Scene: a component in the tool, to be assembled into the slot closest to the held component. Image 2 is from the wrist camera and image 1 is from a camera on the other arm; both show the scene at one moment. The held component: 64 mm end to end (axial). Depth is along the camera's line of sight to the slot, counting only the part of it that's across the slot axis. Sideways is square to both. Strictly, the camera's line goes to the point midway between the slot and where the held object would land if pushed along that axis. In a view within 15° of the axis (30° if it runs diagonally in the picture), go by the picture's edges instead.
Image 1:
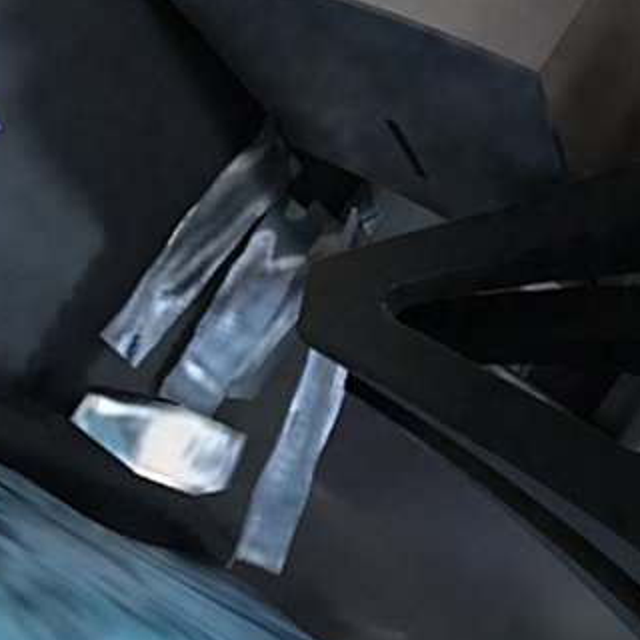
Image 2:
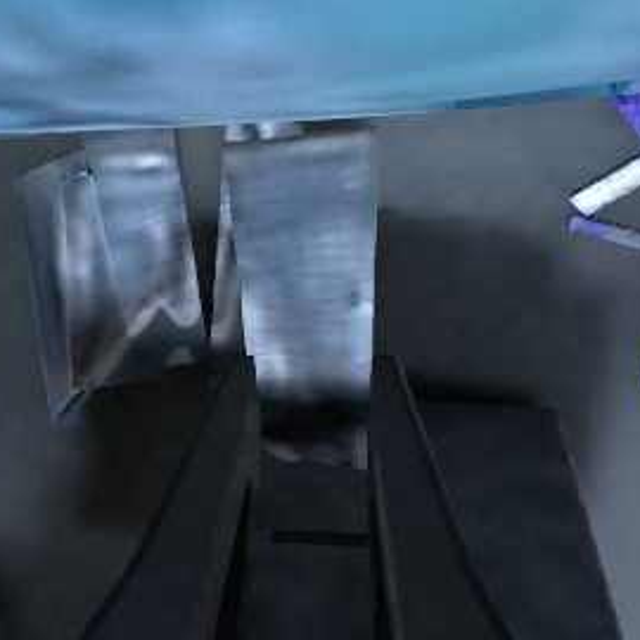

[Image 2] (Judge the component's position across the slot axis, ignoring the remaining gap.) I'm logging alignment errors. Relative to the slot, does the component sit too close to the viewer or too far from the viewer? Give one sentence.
It sits too close to the viewer.
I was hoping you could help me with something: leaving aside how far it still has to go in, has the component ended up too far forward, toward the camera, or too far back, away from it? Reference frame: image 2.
forward
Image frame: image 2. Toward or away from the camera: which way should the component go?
Away from the camera
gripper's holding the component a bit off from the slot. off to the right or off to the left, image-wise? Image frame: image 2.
to the left
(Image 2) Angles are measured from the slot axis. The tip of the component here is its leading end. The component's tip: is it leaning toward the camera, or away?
away
